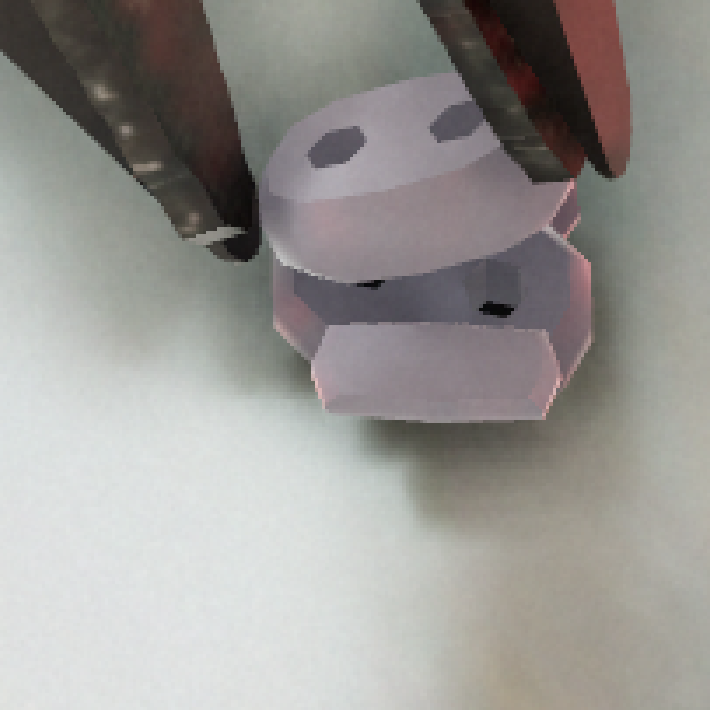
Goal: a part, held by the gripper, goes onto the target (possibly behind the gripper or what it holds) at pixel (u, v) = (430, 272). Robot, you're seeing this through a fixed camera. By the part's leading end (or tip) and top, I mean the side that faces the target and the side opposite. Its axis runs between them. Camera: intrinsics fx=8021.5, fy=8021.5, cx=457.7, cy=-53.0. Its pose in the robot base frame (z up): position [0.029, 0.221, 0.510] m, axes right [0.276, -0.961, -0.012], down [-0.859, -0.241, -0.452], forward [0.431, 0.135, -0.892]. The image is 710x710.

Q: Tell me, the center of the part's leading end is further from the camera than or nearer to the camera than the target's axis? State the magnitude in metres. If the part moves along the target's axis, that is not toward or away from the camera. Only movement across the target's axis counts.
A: 0.000 m
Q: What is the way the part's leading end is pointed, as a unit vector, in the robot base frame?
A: [-0.33, -0.49, -0.81]
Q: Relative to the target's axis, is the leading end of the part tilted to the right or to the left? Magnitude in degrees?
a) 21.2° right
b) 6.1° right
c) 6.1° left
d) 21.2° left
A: a
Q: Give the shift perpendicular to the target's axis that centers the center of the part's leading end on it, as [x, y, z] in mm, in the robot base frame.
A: [-0.5, 0.6, 0.0]
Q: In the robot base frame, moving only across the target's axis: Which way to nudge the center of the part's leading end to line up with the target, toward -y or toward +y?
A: +y
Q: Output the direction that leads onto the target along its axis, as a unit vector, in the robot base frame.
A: [0.00, 0.00, -1.00]
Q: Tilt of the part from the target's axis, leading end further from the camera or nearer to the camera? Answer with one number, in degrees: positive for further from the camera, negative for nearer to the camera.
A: -30.0
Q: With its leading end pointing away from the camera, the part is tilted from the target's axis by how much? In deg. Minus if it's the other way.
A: -30.0
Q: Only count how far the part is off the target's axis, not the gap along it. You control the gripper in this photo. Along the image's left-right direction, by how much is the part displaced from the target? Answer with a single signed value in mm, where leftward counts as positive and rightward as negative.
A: -1 mm
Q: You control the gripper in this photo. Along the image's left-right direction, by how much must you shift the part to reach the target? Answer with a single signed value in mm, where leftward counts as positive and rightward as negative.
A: +1 mm
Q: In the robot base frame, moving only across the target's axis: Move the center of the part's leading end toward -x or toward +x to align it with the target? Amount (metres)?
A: 0.000 m
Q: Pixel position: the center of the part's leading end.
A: x=440, y=216
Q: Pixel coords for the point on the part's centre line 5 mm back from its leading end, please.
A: x=410, y=159
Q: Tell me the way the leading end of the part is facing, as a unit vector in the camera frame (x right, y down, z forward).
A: [0.39, 0.77, 0.51]
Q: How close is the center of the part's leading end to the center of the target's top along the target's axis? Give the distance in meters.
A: 0.008 m
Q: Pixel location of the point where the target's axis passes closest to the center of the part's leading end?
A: x=429, y=220
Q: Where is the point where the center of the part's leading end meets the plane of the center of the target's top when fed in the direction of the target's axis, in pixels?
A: x=441, y=268
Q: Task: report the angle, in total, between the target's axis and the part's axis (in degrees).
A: 36.2°
